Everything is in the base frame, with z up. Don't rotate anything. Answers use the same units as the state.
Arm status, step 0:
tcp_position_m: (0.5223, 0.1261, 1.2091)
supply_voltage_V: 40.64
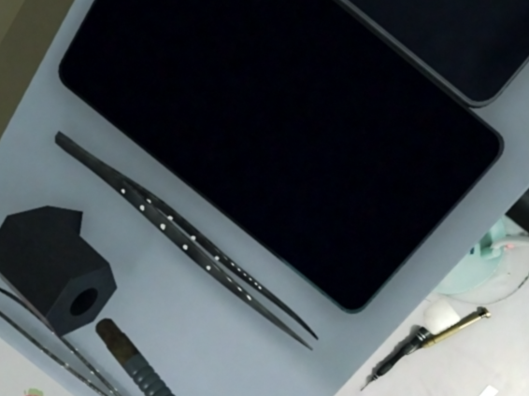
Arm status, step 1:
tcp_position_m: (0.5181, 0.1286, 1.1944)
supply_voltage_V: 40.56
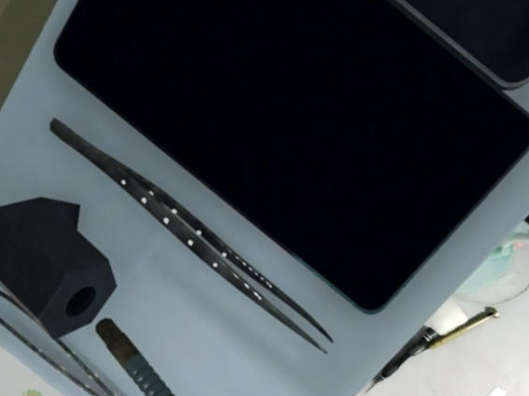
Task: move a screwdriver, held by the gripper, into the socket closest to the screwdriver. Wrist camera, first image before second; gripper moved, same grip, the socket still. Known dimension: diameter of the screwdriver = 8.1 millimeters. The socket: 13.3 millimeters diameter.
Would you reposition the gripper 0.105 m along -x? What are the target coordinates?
(0.4131, 0.1286, 1.1944)

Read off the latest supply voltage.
40.56 V
